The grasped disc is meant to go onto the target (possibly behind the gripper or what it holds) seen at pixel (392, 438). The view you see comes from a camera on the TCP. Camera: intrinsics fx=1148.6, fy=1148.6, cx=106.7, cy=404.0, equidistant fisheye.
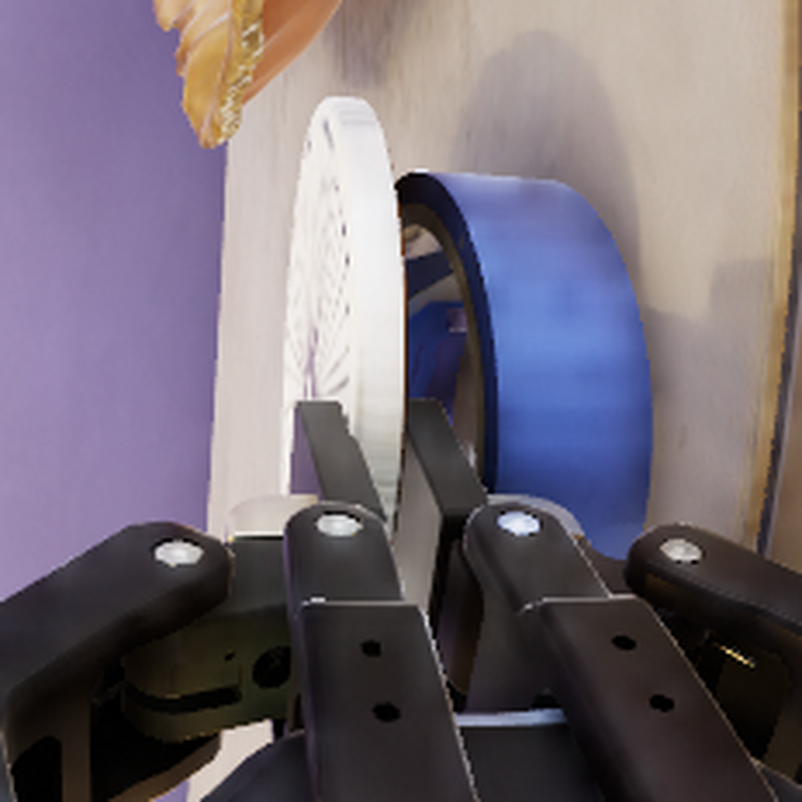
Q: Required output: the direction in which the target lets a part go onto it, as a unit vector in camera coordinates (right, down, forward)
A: [1.00, 0.03, 0.06]
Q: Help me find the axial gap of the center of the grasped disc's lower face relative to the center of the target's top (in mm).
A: 6.6 mm
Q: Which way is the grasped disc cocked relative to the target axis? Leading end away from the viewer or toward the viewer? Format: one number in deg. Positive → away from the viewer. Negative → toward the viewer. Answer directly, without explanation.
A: -7
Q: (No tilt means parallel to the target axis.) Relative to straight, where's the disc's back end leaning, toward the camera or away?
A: It's leaning away from the camera.
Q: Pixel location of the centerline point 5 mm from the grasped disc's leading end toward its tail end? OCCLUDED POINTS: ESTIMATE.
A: [325, 391]
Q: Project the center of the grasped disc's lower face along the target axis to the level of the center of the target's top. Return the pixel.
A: [387, 393]
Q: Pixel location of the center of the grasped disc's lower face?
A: [352, 391]
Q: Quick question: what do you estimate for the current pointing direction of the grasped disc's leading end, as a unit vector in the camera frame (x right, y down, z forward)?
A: [1.00, 0.03, -0.06]
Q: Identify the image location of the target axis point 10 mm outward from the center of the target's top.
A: [338, 437]
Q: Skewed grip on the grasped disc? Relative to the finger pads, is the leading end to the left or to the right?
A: right
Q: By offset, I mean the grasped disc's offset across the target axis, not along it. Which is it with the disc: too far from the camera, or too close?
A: Too far from the camera, 3.9 mm.
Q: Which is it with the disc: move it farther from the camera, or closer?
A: Move it closer to the camera, 3.9 mm.
